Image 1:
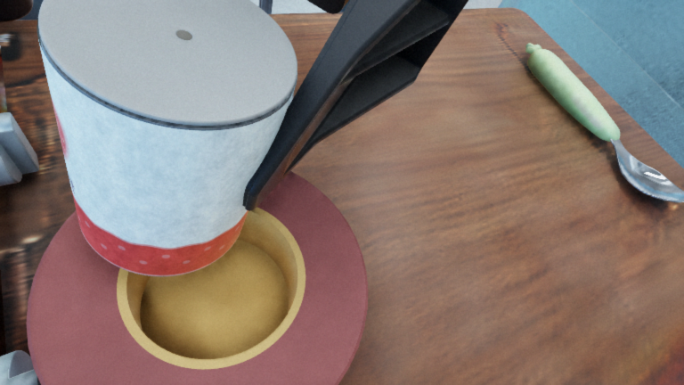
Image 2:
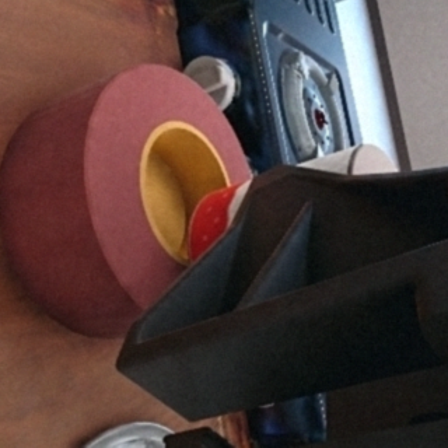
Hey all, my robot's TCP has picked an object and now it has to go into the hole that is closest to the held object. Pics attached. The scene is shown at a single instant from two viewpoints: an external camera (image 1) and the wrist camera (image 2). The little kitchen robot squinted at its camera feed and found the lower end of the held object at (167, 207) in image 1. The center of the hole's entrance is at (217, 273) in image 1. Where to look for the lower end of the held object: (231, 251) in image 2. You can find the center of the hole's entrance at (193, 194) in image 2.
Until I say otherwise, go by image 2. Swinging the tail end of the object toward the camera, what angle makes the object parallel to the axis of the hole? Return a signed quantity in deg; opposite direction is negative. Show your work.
If it were straight, the object would be seen about 58° from end-on
It's seen about 50° from end-on
Its tail end leans 58 - 50 = 8° toward the camera, so its leading end points away from the camera
Answer: -8
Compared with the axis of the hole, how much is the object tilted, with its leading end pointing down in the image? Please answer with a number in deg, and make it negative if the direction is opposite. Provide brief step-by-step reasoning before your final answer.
Leading end at (231, 251)
10 mm back along its center line: (253, 246)
If it were straight, that would be at (255, 247)
The difference has a component of 1.3 px up in the image
At about 2.84 px/mm, that's 1.3 / 2.84 = 0.5 mm
Its tail end leans asin(0.5 / 10) = 3° that way, so its leading end points down in the image
Answer: 3
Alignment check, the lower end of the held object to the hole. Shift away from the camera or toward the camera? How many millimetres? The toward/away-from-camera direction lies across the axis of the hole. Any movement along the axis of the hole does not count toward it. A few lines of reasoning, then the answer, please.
Image 2: leading end at (231, 251), hole at (193, 194)
Image 1: leading end at (167, 207), hole at (217, 273)
Let g be the gap along the axis, d the offset away from image 2's camera, and s the offset downward in image 2
s ≈ 23.0 mm
In image 2 it looks 8.2 mm out along the axis: 0.82 g + 0.57 d - 0.05 s = 8.2
In image 1 it looks -13.8 mm across the axis (right is positive): -0.95 d - 0.31 s = -13.8
Solving: g = 6.5 mm, d = 7.0 mm
Answer: 7.0 mm toward
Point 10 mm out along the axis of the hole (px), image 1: (216, 259)
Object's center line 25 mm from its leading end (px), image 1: (172, 155)
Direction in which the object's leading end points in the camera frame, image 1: [-0.37, 0.56, 0.74]
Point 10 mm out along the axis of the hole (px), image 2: (216, 188)
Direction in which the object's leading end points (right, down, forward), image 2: [-0.81, 0.23, 0.54]
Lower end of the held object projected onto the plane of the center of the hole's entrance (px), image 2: (217, 254)
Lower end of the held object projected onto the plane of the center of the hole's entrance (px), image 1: (170, 218)
